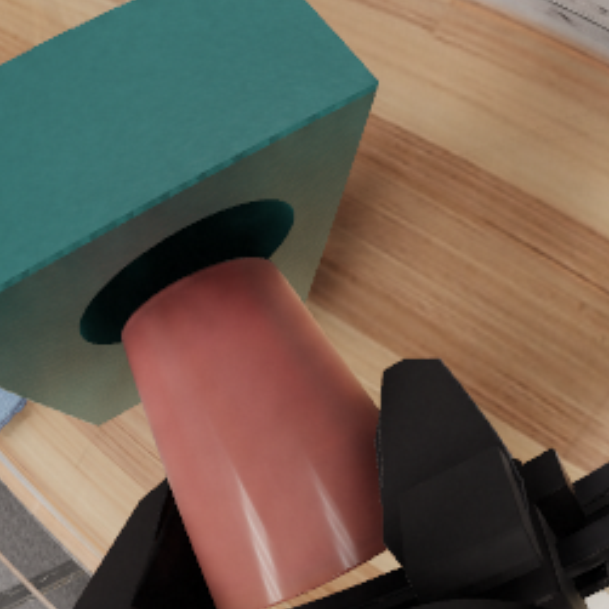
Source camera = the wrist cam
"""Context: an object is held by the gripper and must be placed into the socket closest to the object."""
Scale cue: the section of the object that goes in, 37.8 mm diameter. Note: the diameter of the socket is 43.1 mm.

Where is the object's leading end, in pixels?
(200,305)
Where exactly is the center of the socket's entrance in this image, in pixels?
(190,278)
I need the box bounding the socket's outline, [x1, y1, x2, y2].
[79, 199, 293, 344]
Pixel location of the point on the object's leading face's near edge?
(182,275)
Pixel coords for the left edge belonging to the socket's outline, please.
(86,341)
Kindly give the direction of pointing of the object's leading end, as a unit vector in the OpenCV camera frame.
[-0.44, -0.80, 0.41]
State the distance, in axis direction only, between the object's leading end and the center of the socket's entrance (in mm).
2.3 mm
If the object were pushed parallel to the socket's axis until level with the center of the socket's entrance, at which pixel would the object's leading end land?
(194,296)
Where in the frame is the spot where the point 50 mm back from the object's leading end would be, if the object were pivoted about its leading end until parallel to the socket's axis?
(343,532)
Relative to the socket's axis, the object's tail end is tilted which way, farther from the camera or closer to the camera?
Closer
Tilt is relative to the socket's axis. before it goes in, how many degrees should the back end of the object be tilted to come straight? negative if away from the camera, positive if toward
-5.0°
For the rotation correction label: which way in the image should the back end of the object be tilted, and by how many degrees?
Right, 4.5°
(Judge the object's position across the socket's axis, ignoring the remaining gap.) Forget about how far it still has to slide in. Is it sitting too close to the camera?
No
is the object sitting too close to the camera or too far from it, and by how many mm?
too far from the camera, 10.3 mm
